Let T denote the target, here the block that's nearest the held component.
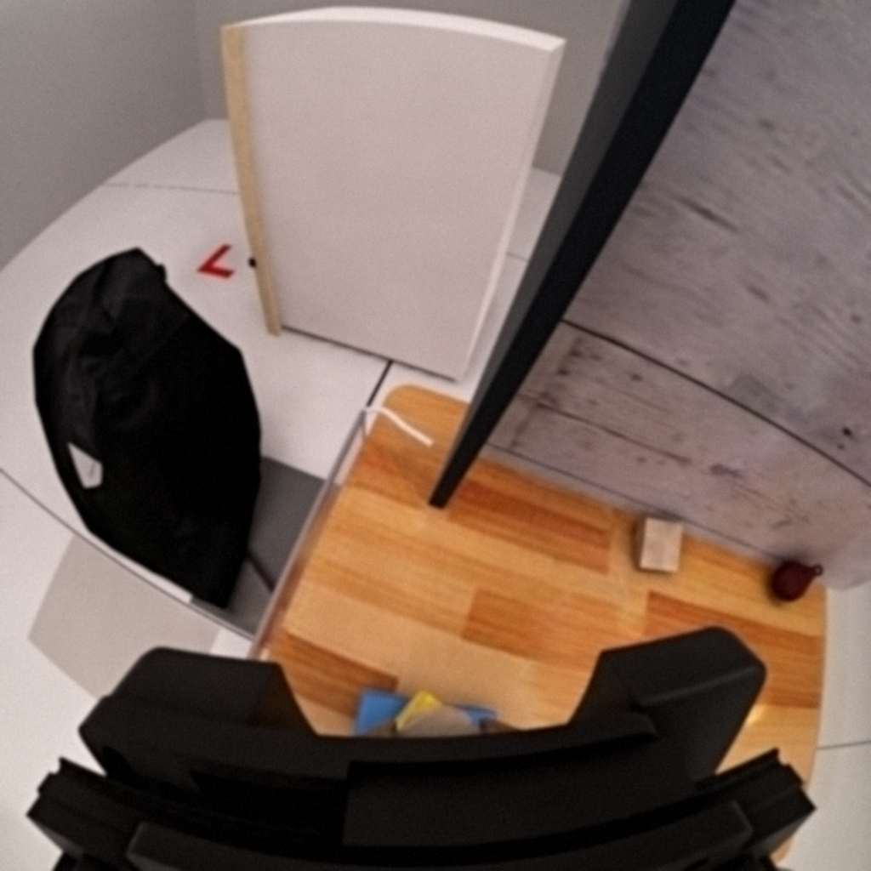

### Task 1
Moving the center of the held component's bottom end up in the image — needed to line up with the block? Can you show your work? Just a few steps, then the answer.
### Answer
Leading end at [438, 742], block at [436, 746]
Gap along the axis ≈ 6.4 mm
Pushed straight on, it lands at [436, 739]
Its miss has a component of 6.5 px up in the image
Scale that way ≈ 2.33 px/mm
Offset = 6.5 / 2.33 = 2.8 mm
Answer: No
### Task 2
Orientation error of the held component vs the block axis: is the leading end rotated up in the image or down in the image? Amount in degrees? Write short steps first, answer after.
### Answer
Leading end at [438, 742]
10 mm back along its center line: [439, 746]
If it were straight, that would be at [442, 746]
The difference has a component of 0.5 px up in the image
At about 2.55 px/mm, that's 0.5 / 2.55 = 0.2 mm
Its tail end leans asin(0.2 / 10) = 1° that way, so its leading end points down in the image
Answer: 1 degree down
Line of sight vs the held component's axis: 9 degrees
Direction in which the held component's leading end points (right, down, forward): [0.00, 0.53, 0.85]
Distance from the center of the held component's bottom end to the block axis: 2.8 mm
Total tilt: 7 degrees
